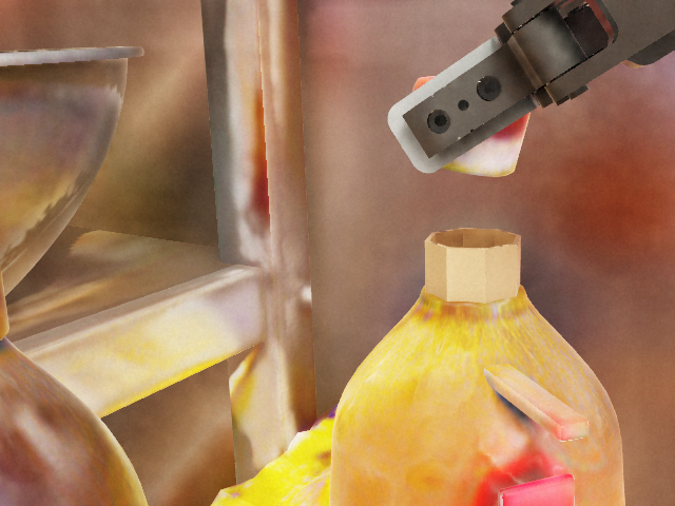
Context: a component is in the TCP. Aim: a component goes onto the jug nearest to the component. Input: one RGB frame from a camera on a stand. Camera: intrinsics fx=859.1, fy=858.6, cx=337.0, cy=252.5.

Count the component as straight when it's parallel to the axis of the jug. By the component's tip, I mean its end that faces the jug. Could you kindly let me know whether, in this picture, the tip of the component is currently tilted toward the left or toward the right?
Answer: The tip is tilted toward the left.

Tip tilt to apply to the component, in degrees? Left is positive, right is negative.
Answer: -14°

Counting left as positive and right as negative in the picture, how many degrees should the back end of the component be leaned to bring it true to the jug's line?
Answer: 14°

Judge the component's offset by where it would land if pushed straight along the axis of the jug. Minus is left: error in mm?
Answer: -5.1 mm

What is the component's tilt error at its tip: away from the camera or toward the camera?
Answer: The tip is off by 4° away from the camera.

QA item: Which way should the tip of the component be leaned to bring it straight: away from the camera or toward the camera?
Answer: The tip should be leaned 4° toward the camera.

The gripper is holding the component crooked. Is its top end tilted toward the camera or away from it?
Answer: toward
